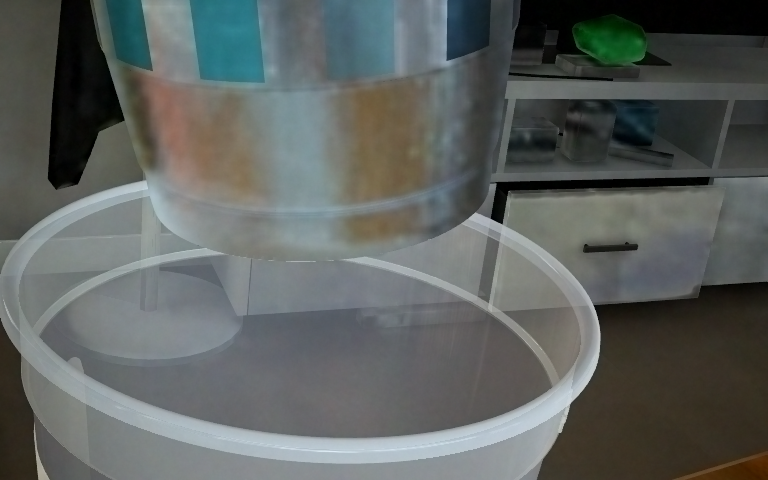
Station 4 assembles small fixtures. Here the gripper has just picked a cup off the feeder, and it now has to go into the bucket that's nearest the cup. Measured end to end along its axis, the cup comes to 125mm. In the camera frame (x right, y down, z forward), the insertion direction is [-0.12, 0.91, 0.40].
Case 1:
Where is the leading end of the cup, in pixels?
(322,189)
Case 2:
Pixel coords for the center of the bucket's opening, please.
(307,276)
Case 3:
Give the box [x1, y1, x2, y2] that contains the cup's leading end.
[154, 131, 489, 264]
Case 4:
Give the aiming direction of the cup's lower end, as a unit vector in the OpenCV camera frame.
[0.05, 0.90, 0.43]
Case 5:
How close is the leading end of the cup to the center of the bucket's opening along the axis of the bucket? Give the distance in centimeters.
1.83 cm
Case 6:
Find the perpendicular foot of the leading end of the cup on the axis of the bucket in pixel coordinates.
(316,190)
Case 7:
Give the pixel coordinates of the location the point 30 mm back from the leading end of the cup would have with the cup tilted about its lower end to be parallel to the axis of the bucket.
(338,35)
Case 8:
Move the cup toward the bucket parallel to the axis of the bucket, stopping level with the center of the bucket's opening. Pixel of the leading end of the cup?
(313,275)
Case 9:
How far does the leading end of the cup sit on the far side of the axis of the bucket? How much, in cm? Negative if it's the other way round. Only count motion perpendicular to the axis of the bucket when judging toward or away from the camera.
0.09
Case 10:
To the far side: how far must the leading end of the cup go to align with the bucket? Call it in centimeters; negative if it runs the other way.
-0.09
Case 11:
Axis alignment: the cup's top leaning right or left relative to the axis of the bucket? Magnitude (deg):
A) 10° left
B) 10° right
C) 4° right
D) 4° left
A
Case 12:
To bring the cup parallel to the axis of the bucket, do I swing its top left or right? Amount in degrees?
right, 10°
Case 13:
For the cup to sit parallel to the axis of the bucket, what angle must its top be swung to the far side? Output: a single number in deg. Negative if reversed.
1
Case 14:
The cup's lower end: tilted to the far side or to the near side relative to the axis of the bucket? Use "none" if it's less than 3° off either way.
none
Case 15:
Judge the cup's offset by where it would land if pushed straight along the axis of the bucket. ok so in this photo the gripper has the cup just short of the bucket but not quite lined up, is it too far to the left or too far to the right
too far to the right
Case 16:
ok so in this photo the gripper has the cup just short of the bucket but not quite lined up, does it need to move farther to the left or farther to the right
farther to the left
